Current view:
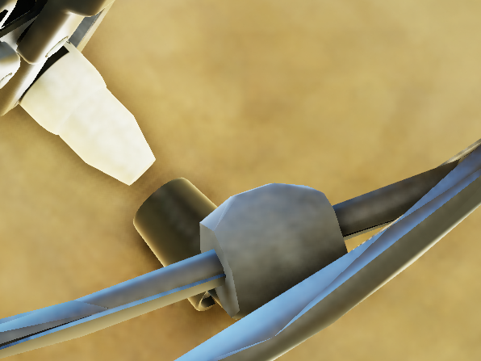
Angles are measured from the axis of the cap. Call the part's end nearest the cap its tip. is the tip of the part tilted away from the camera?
yes

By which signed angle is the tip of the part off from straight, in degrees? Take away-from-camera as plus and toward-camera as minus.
+15°

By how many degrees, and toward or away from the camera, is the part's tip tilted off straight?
15 degrees, away from the camera.

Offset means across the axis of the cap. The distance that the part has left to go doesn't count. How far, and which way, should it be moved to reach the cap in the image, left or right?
1.5 mm left

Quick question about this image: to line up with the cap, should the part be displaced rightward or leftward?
It should be displaced leftward.

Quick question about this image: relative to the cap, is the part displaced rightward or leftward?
It's displaced rightward.

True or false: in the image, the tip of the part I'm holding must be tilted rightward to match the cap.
False

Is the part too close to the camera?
Yes.

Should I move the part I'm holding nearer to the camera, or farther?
I should move it farther.

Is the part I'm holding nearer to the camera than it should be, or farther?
It's nearer than it should be.
